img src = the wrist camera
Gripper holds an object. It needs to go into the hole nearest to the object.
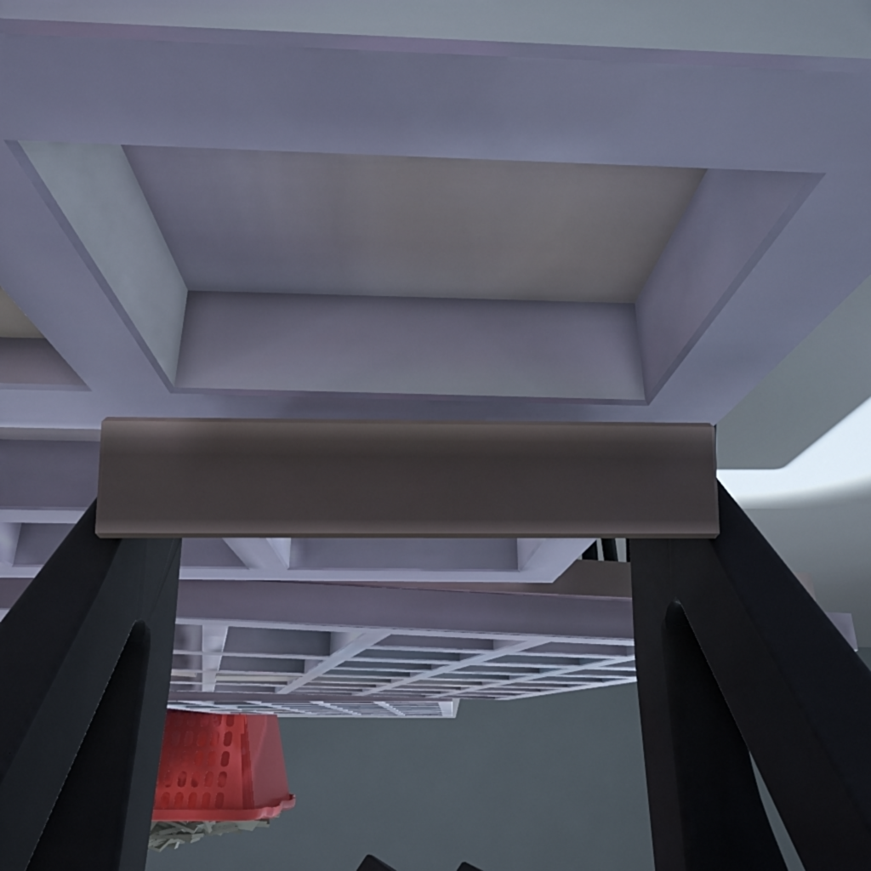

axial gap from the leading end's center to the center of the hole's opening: 8.1 mm

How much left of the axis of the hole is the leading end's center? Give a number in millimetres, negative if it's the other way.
0.5

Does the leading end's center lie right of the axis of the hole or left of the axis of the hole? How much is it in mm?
left, 0.5 mm

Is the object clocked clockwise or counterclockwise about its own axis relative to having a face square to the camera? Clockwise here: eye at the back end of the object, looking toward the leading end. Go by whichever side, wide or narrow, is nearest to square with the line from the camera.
clockwise

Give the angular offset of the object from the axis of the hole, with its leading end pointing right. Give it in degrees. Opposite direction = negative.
-0.7
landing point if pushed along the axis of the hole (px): [410, 377]
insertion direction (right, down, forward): [0.00, -0.93, 0.37]
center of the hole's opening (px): [416, 308]
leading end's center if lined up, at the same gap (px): [415, 385]

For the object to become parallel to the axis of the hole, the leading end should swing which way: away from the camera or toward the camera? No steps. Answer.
away

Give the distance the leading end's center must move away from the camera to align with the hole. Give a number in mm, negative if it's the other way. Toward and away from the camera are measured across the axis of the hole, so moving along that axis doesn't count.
-15.1

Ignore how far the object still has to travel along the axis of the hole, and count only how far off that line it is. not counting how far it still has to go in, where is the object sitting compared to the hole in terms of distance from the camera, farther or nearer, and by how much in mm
farther, 15.1 mm
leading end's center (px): [409, 444]
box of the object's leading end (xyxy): [99, 416, 716, 462]

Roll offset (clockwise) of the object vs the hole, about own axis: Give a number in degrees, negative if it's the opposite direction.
0.9
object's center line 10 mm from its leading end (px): [408, 537]
